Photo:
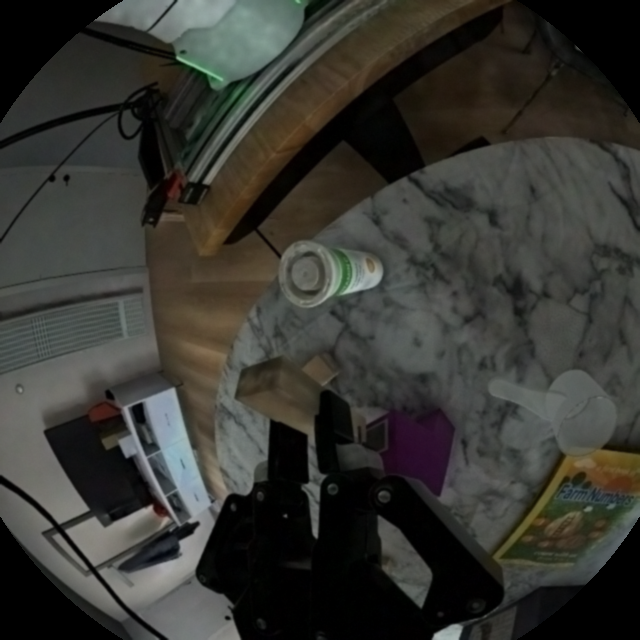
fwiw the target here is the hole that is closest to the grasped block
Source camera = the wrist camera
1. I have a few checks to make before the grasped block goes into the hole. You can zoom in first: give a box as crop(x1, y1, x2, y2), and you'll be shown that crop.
crop(220, 340, 420, 540)
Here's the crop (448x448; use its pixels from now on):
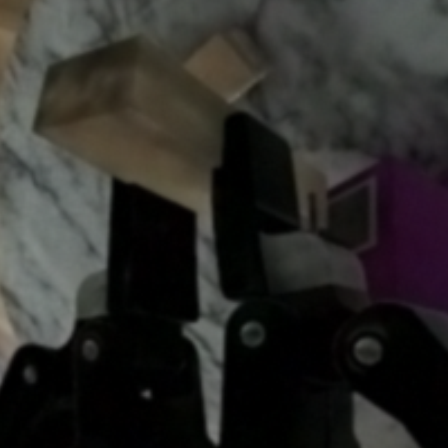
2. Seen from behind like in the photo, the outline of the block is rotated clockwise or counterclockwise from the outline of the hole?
clockwise
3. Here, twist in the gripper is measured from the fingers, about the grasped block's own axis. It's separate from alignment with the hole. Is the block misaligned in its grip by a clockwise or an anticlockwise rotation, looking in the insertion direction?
Clockwise
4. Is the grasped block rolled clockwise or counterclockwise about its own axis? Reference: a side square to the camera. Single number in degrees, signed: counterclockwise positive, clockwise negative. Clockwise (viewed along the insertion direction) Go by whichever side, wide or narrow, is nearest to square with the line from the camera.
34
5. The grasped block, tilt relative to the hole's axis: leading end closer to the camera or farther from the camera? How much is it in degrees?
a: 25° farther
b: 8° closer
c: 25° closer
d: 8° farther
a
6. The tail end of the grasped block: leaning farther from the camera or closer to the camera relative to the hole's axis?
Closer
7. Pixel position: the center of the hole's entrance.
(331, 230)
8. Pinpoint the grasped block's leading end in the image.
(285, 208)
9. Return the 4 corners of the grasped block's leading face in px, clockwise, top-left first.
(247, 190), (327, 175), (328, 227), (245, 239)
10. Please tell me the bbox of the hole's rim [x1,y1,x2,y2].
[293, 183, 369, 273]
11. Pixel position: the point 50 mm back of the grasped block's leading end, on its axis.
(169, 140)
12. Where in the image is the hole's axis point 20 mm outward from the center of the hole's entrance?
(277, 202)
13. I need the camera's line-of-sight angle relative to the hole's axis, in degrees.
53°
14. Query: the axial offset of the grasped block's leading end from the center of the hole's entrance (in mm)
16.3 mm
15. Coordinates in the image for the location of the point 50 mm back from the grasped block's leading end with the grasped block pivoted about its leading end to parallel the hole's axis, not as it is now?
(125, 117)
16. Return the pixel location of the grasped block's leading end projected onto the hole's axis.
(287, 208)
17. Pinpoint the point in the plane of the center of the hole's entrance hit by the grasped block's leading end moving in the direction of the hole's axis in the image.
(329, 230)
